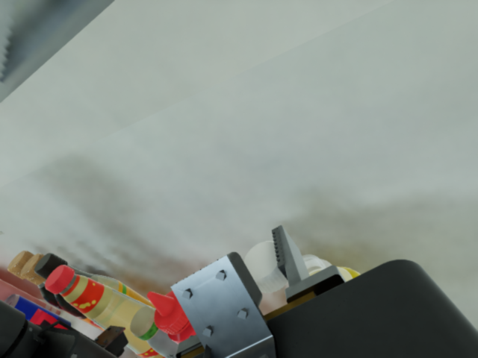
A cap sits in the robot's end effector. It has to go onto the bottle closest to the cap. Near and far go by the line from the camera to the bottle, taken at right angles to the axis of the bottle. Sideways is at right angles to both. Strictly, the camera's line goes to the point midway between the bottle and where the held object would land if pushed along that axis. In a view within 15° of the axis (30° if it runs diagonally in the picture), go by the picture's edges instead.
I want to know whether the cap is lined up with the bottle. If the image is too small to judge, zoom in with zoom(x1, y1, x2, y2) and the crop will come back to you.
zoom(220, 238, 340, 358)
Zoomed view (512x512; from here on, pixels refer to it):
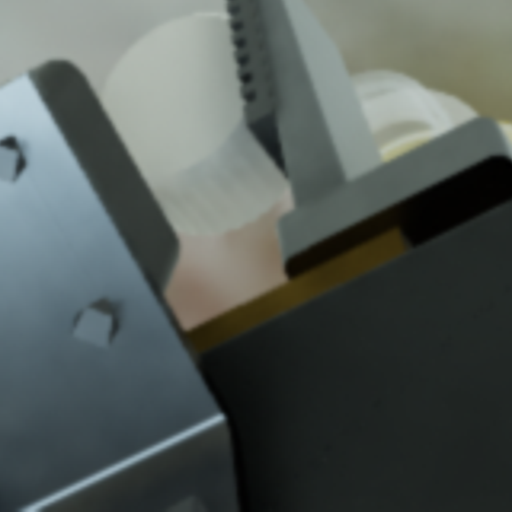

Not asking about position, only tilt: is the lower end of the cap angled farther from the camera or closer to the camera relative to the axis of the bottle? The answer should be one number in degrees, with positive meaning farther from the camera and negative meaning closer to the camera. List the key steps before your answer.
Lower end at [224, 145]
10 mm back along its center line: [192, 111]
If it were straight, that would be at [192, 111]
The difference has a component of 0.5 px farther from the camera
At about 5.0 px/mm, that's 0.5 / 5.0 = 0.1 mm
Its top leans asin(0.1 / 10) = 1° that way, so its lower end points closer to the camera
=> -1
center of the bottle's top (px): [365, 138]
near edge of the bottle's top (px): [412, 188]
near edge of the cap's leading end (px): [276, 208]
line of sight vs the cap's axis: 43°
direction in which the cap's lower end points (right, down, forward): [0.54, 0.66, 0.52]
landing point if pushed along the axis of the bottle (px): [285, 208]
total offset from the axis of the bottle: 17.1 mm
